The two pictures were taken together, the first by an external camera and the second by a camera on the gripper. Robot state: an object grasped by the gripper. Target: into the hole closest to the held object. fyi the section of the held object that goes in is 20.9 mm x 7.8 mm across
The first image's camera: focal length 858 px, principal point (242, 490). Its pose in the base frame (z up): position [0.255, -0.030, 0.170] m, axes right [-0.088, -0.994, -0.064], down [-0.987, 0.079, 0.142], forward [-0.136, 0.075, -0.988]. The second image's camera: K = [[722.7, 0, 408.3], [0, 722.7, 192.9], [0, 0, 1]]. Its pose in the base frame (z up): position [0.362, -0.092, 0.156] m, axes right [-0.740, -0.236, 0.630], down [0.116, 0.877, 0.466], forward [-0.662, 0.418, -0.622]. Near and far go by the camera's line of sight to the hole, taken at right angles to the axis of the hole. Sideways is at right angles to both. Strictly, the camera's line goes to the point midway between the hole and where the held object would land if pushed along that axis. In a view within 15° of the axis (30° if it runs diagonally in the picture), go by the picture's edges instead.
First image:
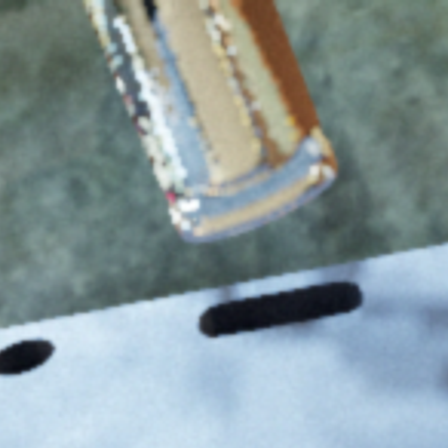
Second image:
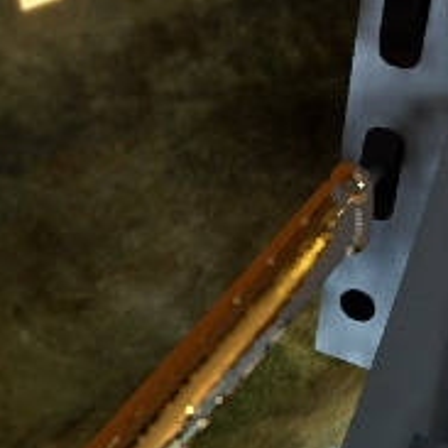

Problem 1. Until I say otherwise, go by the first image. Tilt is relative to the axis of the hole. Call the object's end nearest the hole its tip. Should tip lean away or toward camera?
away
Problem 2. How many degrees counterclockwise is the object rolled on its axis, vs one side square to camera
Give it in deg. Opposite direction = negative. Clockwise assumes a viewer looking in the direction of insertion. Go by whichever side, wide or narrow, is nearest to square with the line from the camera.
-2
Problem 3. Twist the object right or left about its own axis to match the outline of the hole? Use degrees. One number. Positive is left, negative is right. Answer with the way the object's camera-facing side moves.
2
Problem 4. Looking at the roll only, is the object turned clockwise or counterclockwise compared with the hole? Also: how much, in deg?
Counterclockwise, 2°
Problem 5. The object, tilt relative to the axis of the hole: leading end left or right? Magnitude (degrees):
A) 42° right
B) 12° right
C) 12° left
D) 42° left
B
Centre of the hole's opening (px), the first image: (279, 308)
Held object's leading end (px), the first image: (265, 219)
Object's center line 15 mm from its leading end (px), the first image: (217, 98)
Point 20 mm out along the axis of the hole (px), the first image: (253, 158)
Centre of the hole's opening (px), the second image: (378, 174)
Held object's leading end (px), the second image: (359, 198)
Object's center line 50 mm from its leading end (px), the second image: (203, 381)
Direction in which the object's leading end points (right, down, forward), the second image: [0.43, -0.55, 0.72]
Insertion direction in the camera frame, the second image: [0.30, -0.41, 0.86]
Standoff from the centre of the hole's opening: 12.5 mm
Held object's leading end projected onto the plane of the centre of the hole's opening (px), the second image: (380, 174)
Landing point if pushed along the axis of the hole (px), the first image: (281, 309)
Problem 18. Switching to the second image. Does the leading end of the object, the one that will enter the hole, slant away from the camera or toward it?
toward
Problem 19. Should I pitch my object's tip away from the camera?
Yes.
